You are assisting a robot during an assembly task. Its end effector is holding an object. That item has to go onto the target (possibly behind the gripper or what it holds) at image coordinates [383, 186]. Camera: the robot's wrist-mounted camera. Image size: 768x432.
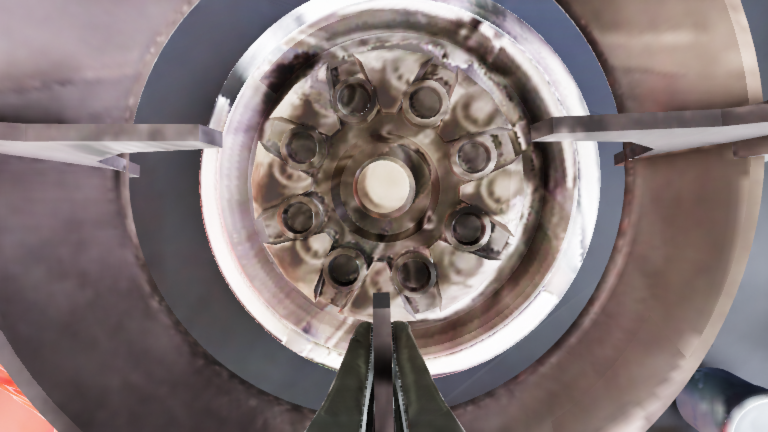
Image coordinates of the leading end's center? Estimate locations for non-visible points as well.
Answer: (378, 166)

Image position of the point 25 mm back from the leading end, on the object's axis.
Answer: (378, 151)

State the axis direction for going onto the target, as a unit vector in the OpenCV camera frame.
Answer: [0.06, -0.04, 1.00]

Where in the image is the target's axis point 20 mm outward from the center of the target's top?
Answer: (380, 184)

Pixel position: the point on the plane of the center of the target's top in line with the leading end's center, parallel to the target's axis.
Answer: (381, 171)

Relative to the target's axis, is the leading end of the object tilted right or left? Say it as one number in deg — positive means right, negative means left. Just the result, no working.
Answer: -4

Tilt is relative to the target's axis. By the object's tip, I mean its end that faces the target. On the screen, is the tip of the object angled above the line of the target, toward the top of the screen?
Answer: No

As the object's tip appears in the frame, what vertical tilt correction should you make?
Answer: Tip tilted up

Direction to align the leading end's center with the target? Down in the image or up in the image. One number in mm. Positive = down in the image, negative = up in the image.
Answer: +7.7

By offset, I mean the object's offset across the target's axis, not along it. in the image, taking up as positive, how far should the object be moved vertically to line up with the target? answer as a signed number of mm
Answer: -7.7 mm

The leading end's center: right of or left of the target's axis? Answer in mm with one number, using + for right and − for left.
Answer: -0.7
